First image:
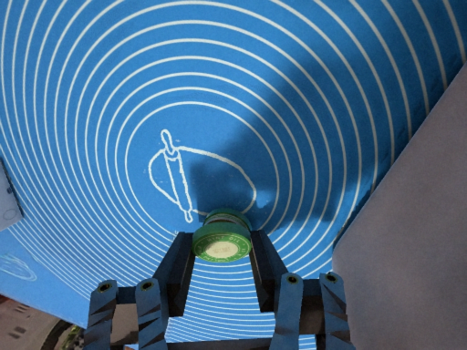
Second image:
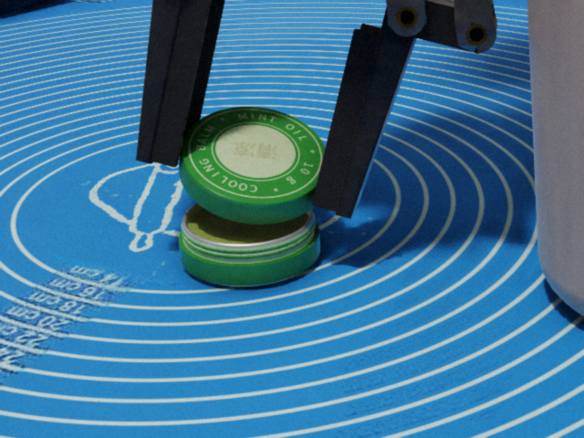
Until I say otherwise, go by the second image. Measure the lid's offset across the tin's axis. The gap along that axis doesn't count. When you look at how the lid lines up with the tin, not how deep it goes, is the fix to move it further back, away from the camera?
No
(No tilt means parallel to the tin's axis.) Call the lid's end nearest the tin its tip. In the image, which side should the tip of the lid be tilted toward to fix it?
Right
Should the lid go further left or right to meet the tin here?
left
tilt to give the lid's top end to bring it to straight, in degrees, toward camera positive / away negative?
-19.4°
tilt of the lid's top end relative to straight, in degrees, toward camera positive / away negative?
+19.4°
